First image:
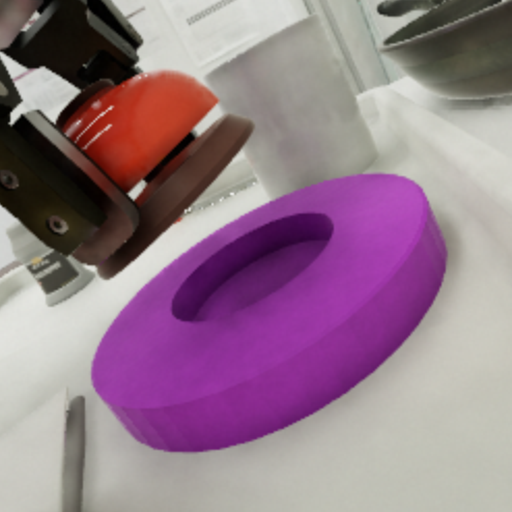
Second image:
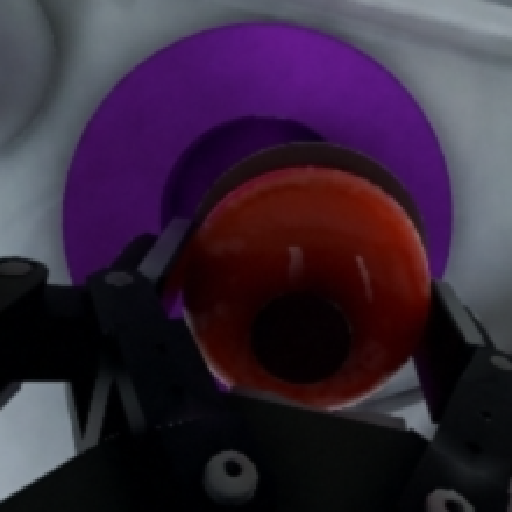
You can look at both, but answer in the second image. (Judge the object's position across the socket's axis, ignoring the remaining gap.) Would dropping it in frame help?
No
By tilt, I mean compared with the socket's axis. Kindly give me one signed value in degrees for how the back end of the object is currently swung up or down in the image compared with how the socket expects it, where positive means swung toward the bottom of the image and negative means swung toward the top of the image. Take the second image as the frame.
+16°
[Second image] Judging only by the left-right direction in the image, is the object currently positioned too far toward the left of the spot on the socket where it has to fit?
No
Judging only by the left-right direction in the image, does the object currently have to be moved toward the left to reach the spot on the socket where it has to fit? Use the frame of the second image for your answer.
Yes
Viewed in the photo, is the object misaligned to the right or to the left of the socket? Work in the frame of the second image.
Right
